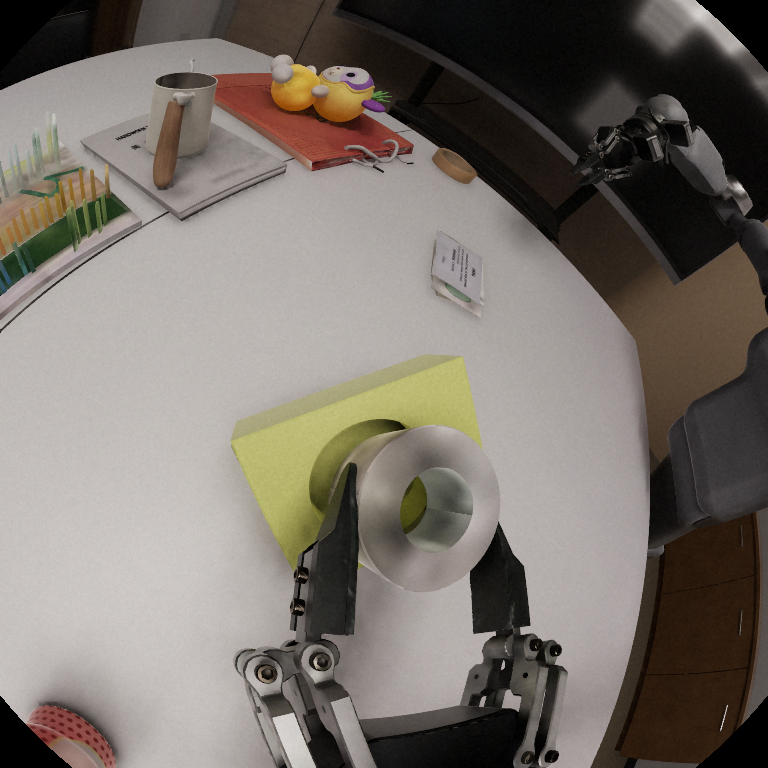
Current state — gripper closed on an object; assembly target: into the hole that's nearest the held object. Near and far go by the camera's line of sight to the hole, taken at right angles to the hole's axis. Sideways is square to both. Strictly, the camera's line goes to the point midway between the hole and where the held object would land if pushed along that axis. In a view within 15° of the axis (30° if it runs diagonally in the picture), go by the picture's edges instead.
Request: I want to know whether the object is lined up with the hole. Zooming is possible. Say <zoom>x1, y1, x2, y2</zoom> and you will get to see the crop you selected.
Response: <zoom>290, 380, 510, 600</zoom>
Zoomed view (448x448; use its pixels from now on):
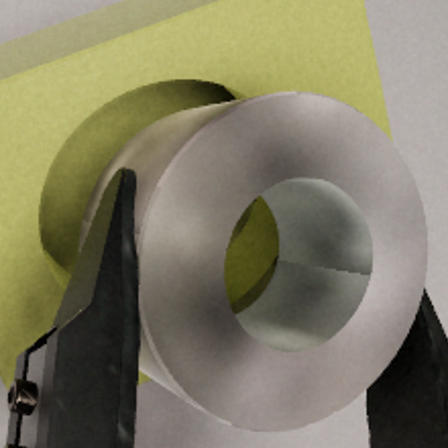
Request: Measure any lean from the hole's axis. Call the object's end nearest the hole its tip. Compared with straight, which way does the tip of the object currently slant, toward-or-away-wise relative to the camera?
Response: Away from the camera
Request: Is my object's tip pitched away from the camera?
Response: Yes.
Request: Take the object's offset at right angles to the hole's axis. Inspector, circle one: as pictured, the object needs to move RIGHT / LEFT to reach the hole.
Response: Left
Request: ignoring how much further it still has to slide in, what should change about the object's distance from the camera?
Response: make it closer
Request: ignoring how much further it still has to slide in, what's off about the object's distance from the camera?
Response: it's too far
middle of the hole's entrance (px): [175, 212]
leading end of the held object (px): [217, 248]
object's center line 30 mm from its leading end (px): [295, 263]
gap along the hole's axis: 15.4 mm
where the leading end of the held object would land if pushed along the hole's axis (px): [192, 222]
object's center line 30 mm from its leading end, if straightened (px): [281, 313]
